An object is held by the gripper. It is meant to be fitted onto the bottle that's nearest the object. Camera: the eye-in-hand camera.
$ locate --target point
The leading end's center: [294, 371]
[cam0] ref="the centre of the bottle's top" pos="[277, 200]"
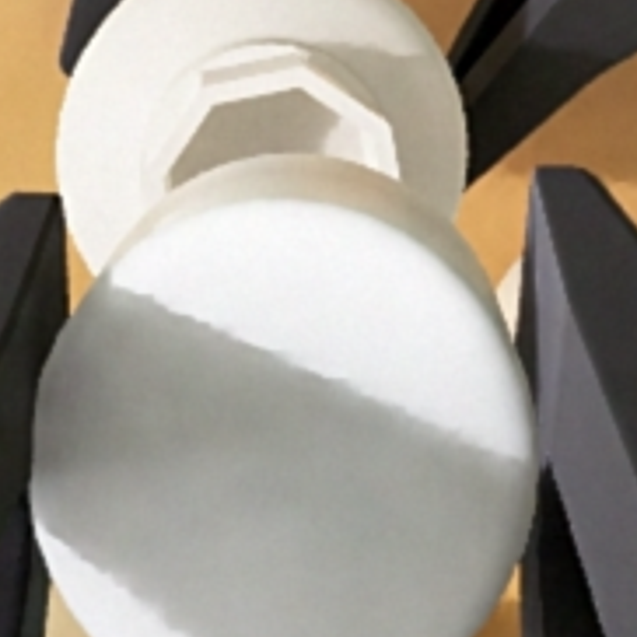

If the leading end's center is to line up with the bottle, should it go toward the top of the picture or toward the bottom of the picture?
up
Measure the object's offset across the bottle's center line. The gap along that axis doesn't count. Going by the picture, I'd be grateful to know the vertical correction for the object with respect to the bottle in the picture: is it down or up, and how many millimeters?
Up, 5 mm
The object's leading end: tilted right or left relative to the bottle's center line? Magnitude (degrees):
4 degrees right
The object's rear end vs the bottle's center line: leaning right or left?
left
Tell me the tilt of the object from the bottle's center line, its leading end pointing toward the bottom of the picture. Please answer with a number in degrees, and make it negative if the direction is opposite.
1
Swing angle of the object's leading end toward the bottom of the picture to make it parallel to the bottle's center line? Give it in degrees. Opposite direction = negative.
-1
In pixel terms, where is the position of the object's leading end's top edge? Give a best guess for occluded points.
[294, 151]
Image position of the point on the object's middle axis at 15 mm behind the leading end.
[286, 428]
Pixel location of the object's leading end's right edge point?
[510, 370]
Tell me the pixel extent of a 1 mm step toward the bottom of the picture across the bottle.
13.6
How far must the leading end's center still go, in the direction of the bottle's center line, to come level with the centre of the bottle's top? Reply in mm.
Unclear from nearly end-on: probably 25 to 42 mm. A side view would help.
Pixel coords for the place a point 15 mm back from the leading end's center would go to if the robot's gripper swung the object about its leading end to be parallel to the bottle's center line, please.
[309, 434]
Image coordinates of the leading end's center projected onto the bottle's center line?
[305, 280]
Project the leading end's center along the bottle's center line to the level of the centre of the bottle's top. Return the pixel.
[269, 271]
